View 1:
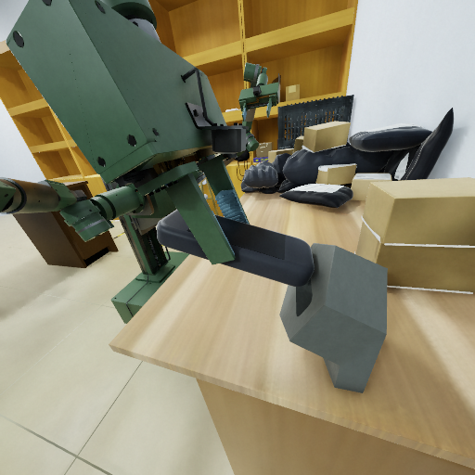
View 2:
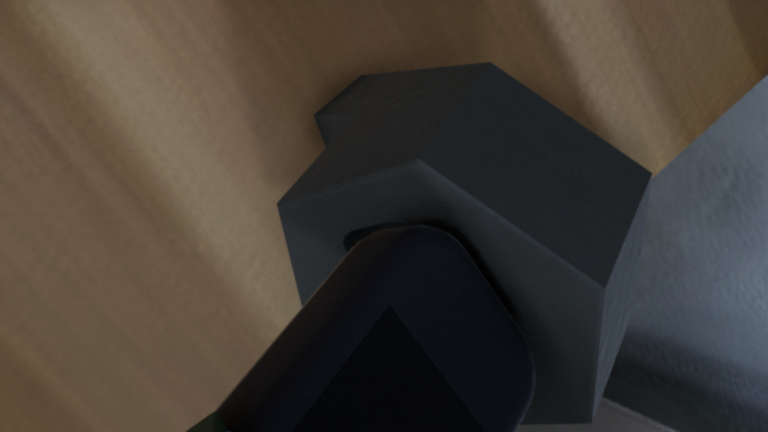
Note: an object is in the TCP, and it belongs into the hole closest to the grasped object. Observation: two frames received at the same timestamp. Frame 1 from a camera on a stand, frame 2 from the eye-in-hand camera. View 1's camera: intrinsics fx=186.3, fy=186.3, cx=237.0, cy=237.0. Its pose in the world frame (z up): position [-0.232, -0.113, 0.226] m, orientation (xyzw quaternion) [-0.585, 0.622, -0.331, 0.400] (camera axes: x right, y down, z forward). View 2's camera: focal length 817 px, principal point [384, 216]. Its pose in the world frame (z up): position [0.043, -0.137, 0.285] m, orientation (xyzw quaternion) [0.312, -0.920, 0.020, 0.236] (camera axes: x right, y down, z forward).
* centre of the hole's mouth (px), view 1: [302, 285]
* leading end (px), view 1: [309, 264]
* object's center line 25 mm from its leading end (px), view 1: [285, 257]
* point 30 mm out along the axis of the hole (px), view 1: [276, 273]
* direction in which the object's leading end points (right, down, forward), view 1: [0.95, 0.28, -0.11]
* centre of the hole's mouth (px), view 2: [432, 314]
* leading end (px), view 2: [470, 290]
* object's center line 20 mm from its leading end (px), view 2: [431, 345]
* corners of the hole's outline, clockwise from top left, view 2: [334, 235], [408, 216], [528, 391], [451, 395]
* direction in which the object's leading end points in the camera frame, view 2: [0.54, -0.65, 0.53]
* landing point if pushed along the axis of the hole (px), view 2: [475, 280]
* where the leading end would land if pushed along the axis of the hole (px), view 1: [313, 265]
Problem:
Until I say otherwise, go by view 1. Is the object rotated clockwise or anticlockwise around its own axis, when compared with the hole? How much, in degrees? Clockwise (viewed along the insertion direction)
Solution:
0°
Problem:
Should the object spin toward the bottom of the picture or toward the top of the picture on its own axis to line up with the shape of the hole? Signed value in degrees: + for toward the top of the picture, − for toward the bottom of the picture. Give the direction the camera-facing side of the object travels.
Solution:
0
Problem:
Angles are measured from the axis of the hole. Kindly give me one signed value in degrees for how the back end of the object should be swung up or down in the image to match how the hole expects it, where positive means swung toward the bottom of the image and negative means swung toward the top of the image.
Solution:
-8°
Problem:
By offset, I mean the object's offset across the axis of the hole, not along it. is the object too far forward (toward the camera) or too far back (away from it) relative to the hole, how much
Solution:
too far forward, 4.3 mm
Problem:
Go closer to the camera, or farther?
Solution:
Farther.
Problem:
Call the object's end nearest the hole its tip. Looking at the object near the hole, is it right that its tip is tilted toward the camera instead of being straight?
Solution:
Yes
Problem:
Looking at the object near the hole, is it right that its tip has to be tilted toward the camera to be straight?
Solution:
No
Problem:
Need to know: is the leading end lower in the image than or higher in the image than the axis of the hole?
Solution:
higher
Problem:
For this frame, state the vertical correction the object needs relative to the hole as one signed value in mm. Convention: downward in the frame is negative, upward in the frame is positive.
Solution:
-23.1 mm
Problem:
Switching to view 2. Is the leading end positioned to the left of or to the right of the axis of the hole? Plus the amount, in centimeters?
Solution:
0.57 cm right
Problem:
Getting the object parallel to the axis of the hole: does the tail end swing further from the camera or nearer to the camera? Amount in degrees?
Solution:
8° nearer
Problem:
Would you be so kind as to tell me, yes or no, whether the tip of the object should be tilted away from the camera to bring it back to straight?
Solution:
Yes
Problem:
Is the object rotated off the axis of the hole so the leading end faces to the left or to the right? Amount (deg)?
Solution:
4° right
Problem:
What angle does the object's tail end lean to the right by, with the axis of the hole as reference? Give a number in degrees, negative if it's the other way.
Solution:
-4
